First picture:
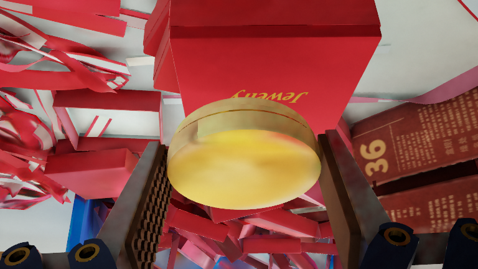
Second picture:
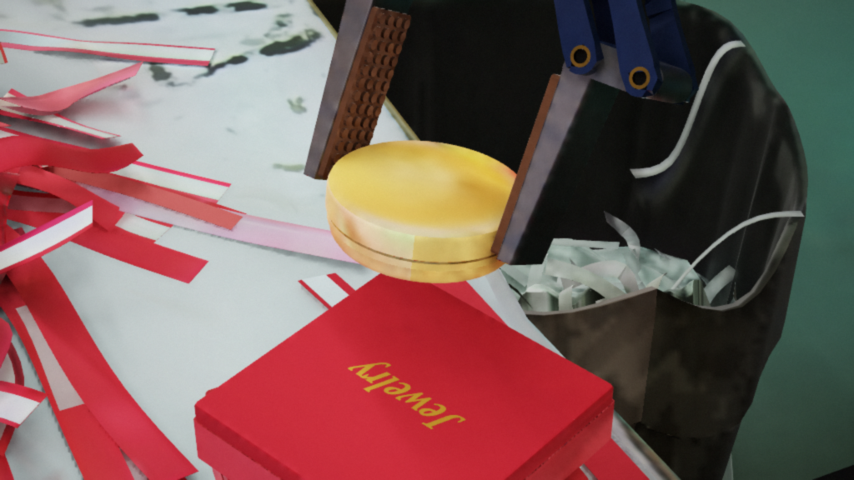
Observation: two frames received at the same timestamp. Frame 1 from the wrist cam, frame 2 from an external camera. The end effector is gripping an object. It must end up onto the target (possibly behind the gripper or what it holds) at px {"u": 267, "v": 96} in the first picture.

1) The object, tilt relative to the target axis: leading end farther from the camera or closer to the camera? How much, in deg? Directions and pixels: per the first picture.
10 deg farther
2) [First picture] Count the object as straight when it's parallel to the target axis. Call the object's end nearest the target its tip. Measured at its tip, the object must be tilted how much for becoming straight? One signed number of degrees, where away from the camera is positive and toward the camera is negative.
-10°
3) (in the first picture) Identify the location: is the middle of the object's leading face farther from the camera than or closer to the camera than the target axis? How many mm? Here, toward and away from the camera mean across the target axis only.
26 mm closer
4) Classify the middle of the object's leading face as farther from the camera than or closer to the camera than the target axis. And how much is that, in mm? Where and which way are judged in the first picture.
26 mm closer
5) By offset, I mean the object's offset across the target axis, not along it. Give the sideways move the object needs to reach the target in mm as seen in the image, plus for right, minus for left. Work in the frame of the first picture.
+12 mm
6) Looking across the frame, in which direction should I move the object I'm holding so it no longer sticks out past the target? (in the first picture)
To the right.
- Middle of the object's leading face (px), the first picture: (243, 141)
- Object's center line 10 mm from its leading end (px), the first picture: (243, 161)
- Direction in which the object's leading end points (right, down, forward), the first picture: [-0.02, -0.80, 0.60]
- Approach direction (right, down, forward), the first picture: [-0.03, -0.89, 0.46]
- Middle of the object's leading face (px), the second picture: (423, 235)
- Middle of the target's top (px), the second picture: (405, 393)
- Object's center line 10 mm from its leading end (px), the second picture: (426, 206)
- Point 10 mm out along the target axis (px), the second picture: (404, 368)
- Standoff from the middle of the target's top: 38 mm
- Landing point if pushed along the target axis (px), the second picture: (423, 330)
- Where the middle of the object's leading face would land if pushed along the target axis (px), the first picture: (239, 67)
